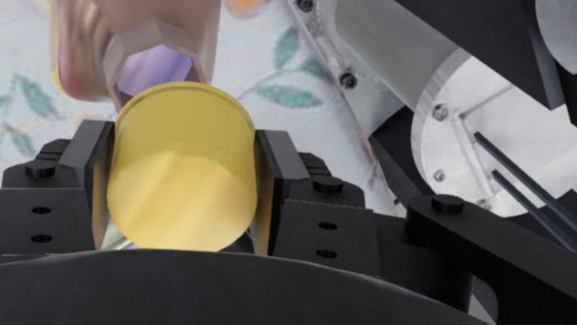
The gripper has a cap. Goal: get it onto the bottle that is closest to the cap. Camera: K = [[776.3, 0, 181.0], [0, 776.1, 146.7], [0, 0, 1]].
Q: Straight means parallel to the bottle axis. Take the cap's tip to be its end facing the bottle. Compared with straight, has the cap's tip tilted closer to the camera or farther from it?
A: Closer to the camera.
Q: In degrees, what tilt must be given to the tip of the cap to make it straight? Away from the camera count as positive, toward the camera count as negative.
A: +6.9°
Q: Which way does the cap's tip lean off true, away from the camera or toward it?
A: Toward
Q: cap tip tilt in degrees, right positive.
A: 12.7
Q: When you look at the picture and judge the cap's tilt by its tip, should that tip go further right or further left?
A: The tip should go further left.
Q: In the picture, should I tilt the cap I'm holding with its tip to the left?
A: Yes
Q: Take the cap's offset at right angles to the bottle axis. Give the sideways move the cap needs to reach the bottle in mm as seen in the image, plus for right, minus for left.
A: -1.7 mm
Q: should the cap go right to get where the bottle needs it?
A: no
